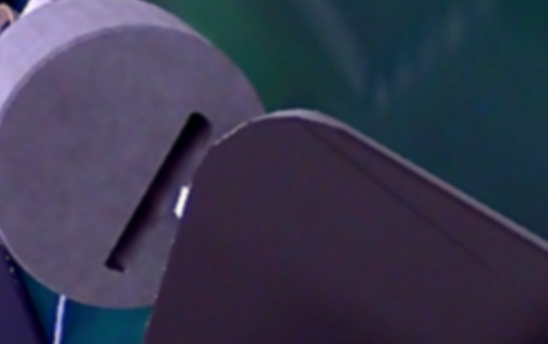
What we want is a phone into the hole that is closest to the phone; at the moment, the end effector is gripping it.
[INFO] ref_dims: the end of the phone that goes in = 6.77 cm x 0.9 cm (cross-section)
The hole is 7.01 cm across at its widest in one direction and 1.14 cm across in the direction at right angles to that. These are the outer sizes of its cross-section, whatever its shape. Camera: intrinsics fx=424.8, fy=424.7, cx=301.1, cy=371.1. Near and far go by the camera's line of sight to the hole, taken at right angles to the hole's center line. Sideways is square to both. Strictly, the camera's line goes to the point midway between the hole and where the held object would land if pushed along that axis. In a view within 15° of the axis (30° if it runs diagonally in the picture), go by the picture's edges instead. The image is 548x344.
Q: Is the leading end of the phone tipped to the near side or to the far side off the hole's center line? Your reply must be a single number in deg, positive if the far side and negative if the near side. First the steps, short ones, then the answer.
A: Leading end at (184, 199)
10 mm back along its center line: (197, 214)
If it were straight, that would be at (197, 214)
The difference has a component of 0.2 px to the near side
At about 2.23 px/mm, that's 0.2 / 2.23 = 0.1 mm
Its tail end leans asin(0.1 / 10) = 1° that way, so its leading end points to the far side
Answer: 1
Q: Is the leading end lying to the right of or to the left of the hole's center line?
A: Right
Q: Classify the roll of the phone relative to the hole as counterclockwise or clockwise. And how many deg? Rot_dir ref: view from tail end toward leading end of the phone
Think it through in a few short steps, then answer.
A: Across its leading end, its midline runs from (180, 213) to (189, 186)
Matched to the hole, that would run from (177, 212) to (192, 187)
So it's rolled about 15° counterclockwise
Answer: Counterclockwise, 15 degrees
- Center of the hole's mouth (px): (157, 199)
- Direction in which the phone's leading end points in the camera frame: [-0.57, -0.70, 0.43]
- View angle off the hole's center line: 37 degrees
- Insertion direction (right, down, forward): [-0.57, -0.71, 0.42]
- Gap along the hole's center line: 10.3 mm
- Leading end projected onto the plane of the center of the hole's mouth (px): (172, 185)
